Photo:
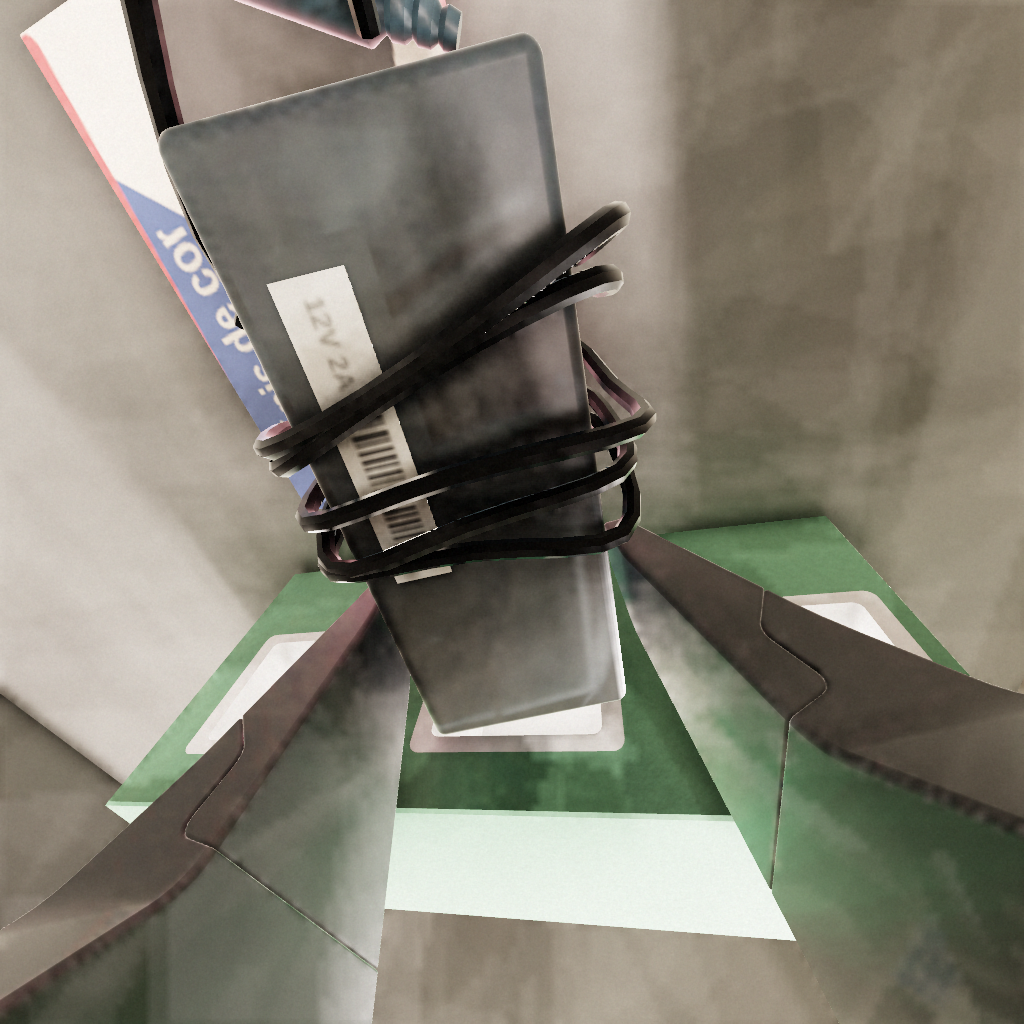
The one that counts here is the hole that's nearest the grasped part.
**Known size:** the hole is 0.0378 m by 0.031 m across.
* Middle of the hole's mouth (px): [519, 673]
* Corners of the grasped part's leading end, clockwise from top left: [448, 628], [592, 598], [629, 702], [438, 740]
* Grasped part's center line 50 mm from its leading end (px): [465, 450]
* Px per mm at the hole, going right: 4.2
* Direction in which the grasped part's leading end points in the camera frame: [0.21, 0.85, 0.48]
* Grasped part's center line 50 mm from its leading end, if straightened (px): [462, 453]
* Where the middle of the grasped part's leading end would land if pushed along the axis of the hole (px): [534, 690]

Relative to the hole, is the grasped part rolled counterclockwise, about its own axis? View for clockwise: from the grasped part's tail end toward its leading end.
Yes

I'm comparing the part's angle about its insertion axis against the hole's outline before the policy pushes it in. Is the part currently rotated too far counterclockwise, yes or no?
Yes.

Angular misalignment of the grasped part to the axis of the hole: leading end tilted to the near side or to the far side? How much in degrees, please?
Near side, 1°

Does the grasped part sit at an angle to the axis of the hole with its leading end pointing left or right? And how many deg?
Left, 1°

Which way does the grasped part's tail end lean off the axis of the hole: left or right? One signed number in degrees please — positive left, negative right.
-1

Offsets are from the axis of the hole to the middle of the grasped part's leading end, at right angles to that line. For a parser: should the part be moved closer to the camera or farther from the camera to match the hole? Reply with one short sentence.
It should be moved farther from the camera.

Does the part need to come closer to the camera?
No.

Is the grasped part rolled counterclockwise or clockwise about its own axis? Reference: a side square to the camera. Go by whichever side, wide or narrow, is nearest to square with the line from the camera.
Clockwise
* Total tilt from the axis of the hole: 1°
